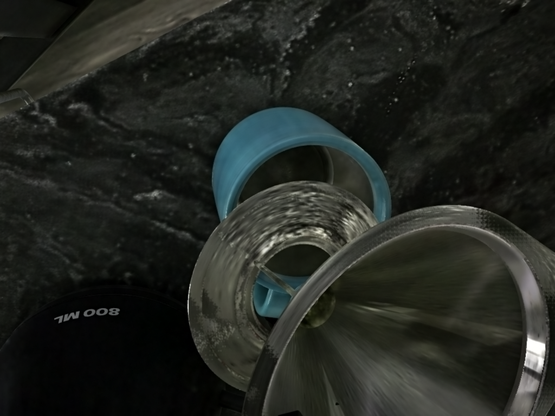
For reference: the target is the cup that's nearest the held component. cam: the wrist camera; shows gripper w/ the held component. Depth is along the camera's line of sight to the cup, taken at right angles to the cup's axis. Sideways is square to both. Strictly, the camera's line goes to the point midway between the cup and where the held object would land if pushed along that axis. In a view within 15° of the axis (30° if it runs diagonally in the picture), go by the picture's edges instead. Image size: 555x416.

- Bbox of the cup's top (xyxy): [223, 134, 392, 295]
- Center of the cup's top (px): [310, 220]

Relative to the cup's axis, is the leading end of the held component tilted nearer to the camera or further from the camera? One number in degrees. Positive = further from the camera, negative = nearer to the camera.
0.9

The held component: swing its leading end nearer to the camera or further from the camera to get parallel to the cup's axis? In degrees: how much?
0.9 deg nearer
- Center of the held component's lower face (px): [297, 290]

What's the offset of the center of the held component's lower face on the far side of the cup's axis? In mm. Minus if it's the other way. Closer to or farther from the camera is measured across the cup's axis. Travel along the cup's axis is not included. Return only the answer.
18

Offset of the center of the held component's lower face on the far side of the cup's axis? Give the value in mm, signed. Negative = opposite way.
18

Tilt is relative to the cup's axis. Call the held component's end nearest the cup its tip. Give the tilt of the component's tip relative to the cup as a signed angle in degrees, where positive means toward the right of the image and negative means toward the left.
-16.0°

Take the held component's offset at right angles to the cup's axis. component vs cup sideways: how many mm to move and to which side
21 mm, right
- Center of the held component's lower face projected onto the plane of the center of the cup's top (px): [288, 269]
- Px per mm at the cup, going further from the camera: 1.9
